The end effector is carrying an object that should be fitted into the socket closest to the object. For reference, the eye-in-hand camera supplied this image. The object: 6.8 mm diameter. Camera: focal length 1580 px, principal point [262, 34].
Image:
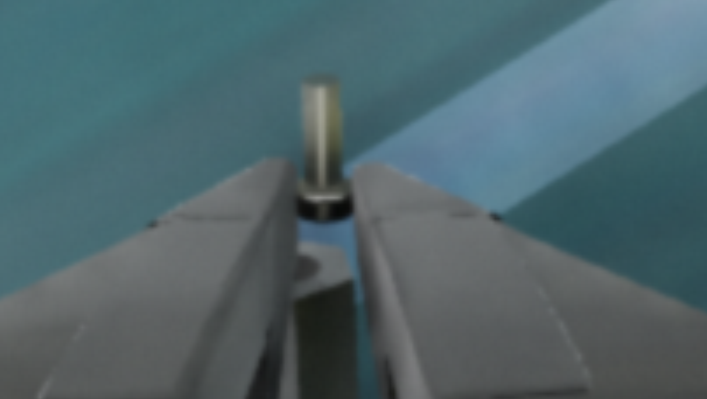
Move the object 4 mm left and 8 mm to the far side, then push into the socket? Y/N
Yes. It's already straight, so go ahead.

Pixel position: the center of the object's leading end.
[325, 211]

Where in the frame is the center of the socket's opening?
[286, 267]

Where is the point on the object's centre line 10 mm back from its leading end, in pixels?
[323, 122]

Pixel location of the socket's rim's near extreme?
[286, 282]

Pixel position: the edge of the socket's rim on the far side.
[286, 252]

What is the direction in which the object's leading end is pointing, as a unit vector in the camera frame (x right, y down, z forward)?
[0.04, 0.95, 0.30]

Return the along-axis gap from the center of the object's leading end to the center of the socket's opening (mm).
10

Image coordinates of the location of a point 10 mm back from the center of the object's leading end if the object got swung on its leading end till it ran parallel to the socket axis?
[322, 121]

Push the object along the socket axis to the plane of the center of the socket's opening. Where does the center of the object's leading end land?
[329, 299]
